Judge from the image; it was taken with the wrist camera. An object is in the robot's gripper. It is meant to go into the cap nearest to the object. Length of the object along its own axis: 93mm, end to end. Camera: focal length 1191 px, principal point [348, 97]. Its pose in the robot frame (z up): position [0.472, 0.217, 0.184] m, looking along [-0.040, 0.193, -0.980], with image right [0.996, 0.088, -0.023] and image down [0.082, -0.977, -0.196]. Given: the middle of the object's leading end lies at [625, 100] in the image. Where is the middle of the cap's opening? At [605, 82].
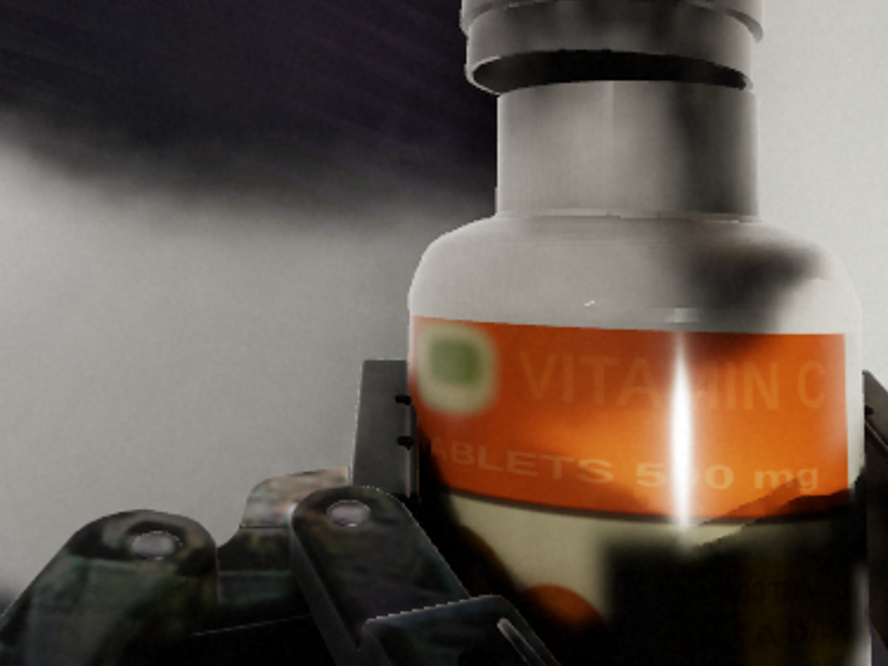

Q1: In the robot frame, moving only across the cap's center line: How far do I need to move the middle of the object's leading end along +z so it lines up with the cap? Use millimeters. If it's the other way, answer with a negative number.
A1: -3
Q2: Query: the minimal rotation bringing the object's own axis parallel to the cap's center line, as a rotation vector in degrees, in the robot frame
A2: [-3, 0, -3]
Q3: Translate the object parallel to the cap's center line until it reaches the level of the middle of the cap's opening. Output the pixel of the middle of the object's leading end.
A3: [626, 79]
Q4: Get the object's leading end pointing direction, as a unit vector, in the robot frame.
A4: [-0.06, 1.00, 0.05]
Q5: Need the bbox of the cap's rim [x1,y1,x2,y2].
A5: [471, 50, 745, 109]
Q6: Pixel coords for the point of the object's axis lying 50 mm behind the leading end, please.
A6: [626, 500]
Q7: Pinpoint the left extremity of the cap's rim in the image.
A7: [471, 77]
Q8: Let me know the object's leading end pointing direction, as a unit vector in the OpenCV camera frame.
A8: [0.03, -0.99, 0.14]
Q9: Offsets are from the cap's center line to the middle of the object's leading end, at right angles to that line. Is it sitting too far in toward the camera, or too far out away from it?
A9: Too far in toward the camera
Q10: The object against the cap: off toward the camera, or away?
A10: toward the camera
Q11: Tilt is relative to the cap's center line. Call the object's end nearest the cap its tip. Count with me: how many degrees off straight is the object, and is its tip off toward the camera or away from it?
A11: 4 degrees, toward the camera.
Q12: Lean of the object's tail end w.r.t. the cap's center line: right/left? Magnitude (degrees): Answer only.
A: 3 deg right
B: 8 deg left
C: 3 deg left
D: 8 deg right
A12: A
